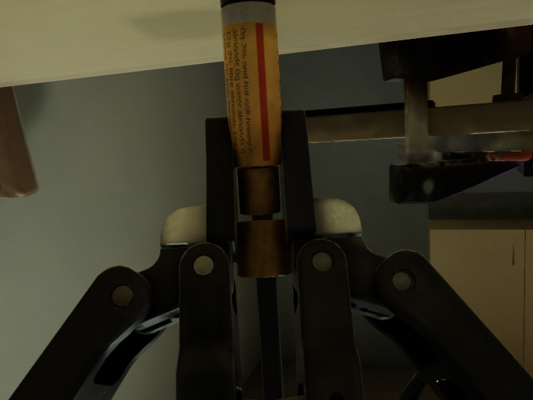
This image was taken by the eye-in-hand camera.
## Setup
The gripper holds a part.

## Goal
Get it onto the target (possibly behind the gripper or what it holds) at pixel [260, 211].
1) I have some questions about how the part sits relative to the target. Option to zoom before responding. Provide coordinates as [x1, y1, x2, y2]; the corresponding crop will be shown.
[210, 170, 330, 290]
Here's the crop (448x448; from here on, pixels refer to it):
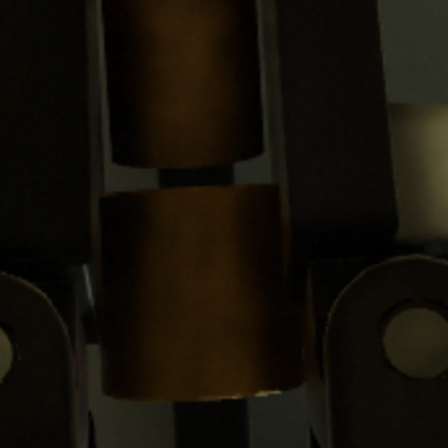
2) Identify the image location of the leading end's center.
[191, 188]
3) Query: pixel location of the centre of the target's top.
[187, 155]
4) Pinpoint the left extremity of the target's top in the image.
[111, 160]
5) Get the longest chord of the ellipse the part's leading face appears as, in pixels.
202
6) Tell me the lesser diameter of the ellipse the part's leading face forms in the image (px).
4
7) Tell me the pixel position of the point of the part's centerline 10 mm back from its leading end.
[199, 320]
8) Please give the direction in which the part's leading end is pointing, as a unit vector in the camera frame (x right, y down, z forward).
[-0.06, -1.00, 0.06]
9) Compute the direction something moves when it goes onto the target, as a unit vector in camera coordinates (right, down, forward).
[-0.06, -0.99, -0.13]
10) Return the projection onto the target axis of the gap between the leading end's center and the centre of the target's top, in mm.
2.5
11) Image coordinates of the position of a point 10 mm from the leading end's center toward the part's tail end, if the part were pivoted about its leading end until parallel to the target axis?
[199, 316]
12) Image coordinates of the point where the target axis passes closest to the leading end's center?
[189, 188]
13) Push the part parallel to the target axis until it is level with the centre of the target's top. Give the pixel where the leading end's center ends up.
[189, 156]
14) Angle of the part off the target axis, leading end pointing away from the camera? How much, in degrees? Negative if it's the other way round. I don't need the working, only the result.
11
